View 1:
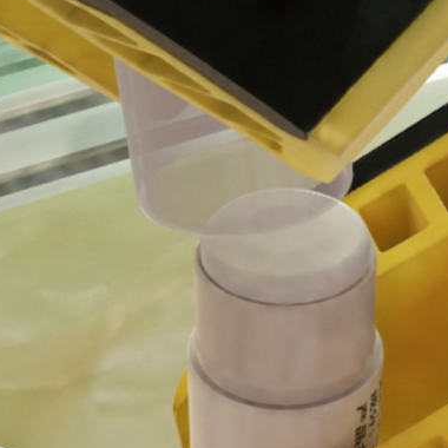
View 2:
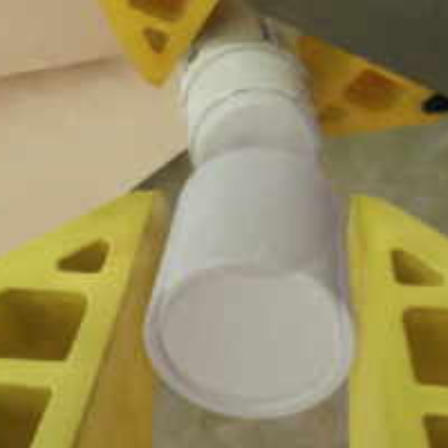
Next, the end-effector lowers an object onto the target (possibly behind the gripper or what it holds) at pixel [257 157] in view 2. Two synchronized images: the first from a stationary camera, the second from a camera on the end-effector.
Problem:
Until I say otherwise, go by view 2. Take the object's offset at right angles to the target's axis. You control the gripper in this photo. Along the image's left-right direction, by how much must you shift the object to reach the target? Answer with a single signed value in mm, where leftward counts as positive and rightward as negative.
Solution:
-1.2 mm
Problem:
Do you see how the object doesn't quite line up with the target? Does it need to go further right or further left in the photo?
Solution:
It needs to go further right.
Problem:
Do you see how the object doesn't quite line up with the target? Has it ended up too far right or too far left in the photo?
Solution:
It's ended up too far left.
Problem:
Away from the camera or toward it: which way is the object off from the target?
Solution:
away
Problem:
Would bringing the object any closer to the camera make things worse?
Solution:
No
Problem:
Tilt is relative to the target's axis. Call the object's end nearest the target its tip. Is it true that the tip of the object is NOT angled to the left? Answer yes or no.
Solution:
yes
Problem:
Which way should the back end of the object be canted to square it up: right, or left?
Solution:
It should be canted right.
